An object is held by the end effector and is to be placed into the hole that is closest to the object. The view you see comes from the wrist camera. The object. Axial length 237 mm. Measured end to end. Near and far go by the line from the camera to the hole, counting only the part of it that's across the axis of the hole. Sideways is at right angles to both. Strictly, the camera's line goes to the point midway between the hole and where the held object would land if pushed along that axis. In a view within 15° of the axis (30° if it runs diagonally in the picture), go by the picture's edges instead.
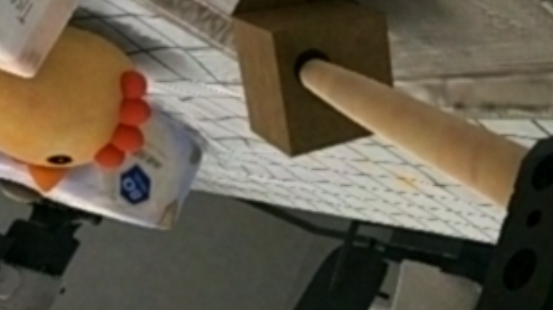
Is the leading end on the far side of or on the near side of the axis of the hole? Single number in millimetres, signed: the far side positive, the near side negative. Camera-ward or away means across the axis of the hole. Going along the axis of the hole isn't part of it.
-0.1

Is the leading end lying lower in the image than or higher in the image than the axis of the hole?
Lower

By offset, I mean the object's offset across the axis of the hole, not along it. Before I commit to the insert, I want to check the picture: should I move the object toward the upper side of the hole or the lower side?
Move it toward the upper side in the picture.
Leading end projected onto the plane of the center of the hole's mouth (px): (311, 71)
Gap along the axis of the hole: 4.0 mm
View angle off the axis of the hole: 26 degrees
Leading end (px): (315, 73)
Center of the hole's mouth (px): (313, 68)

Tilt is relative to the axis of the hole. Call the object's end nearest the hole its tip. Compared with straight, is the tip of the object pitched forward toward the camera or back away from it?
The tip is pitched back away from the camera.

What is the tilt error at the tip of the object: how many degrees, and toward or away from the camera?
9° away from the camera
